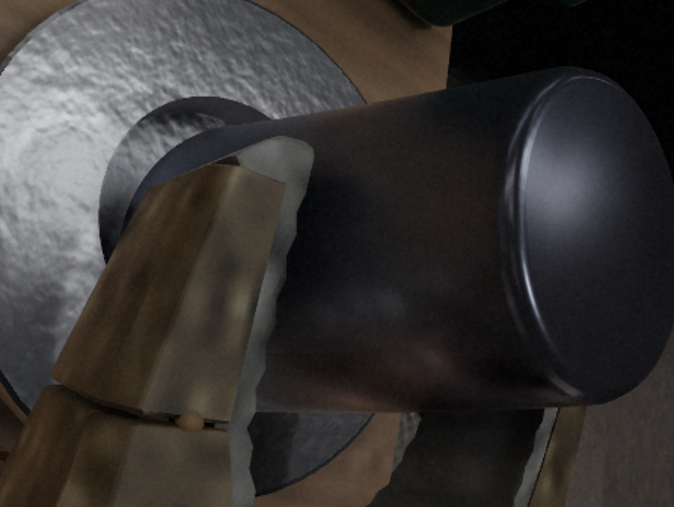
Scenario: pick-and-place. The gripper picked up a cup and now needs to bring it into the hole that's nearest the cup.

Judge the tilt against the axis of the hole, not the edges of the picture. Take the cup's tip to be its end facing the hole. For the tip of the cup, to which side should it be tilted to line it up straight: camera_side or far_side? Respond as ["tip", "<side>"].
["tip", "camera_side"]
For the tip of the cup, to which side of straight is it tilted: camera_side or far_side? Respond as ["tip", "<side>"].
["tip", "far_side"]
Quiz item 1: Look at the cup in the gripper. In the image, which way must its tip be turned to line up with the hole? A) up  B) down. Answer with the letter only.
B
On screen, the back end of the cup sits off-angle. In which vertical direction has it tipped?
Down
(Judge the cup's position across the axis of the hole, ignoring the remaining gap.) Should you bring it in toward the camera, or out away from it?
Out away from it
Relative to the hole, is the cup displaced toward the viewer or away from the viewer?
Toward the viewer
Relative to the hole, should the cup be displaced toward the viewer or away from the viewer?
Away from the viewer
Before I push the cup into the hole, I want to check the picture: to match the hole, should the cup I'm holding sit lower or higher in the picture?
higher
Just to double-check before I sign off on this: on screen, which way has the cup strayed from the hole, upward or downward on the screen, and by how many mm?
Downward, 12.2 mm
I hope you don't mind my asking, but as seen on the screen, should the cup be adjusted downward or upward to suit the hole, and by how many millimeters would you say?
Upward, 12.2 mm
